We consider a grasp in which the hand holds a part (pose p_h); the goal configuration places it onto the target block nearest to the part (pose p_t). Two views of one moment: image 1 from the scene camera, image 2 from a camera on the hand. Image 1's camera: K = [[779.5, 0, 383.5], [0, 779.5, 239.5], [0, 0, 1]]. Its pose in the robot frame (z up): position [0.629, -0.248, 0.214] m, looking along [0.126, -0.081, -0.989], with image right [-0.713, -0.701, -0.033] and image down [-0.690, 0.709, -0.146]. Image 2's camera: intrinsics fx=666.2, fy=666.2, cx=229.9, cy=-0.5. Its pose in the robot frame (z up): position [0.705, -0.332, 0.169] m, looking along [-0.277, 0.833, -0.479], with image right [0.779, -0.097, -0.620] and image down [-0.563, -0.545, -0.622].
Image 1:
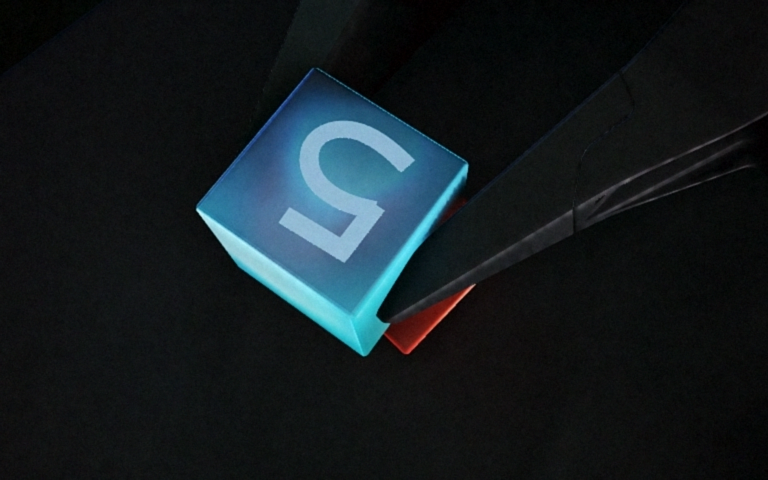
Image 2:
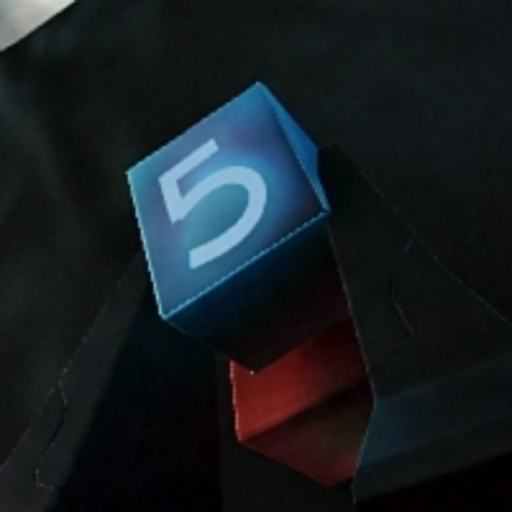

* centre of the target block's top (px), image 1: [404, 245]
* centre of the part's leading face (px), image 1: [348, 247]
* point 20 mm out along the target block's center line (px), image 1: [403, 228]
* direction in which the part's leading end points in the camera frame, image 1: [0.04, 0.33, 0.94]
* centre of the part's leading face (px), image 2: [293, 258]
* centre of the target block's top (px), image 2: [289, 324]
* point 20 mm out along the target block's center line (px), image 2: [223, 279]
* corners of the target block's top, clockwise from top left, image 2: [220, 287], [337, 220], [380, 373], [235, 443]
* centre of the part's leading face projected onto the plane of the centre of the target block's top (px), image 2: [310, 270]
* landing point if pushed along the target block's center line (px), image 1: [350, 251]
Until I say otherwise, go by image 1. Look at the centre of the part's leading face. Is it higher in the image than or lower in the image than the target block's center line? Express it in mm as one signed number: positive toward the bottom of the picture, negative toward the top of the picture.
1.1
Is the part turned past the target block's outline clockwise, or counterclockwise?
counterclockwise
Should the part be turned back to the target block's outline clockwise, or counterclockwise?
clockwise
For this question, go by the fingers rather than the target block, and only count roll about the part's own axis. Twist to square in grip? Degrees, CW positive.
+11°
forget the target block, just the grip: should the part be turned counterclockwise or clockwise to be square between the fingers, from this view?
clockwise
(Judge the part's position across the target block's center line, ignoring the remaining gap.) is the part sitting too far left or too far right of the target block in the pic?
too far left
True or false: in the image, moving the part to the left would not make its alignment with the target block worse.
False
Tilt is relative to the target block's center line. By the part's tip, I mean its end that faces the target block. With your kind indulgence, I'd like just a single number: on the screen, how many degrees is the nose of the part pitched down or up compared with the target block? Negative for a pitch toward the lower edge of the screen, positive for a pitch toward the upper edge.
-11°
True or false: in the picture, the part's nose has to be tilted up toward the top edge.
True
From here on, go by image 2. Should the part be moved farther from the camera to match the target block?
No
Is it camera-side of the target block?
No.
